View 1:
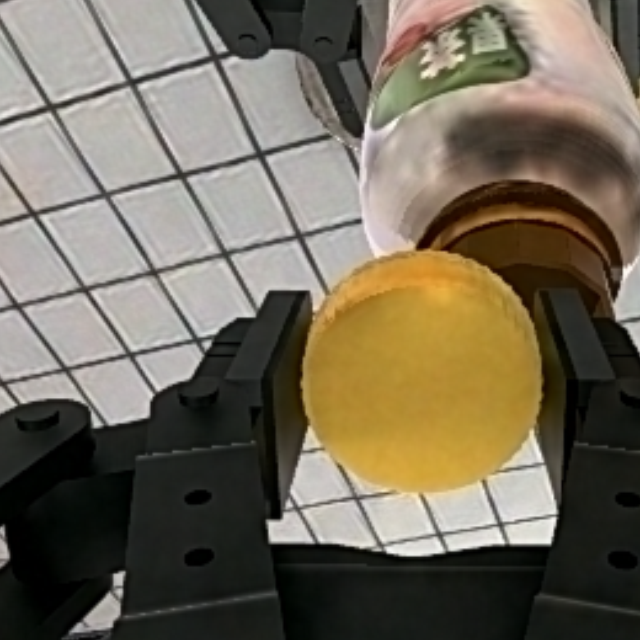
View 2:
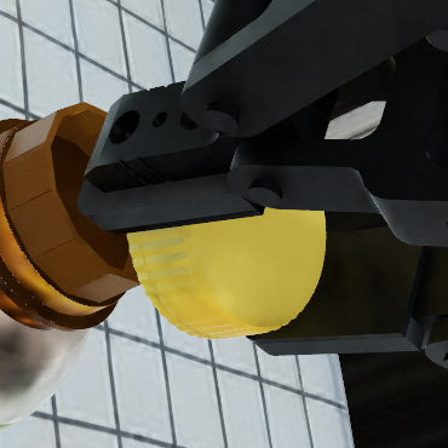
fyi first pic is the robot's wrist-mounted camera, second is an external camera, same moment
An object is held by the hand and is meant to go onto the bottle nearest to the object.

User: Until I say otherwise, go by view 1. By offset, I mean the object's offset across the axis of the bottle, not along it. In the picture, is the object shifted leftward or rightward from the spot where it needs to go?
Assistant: It's shifted leftward.
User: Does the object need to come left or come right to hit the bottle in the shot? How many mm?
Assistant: Right, 17.3 mm
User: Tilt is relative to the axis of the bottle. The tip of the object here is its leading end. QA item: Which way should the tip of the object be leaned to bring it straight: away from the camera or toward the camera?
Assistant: The tip should be leaned 17° toward the camera.
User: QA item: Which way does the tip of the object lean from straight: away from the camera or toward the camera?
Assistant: The tip leans 17° away from the camera.
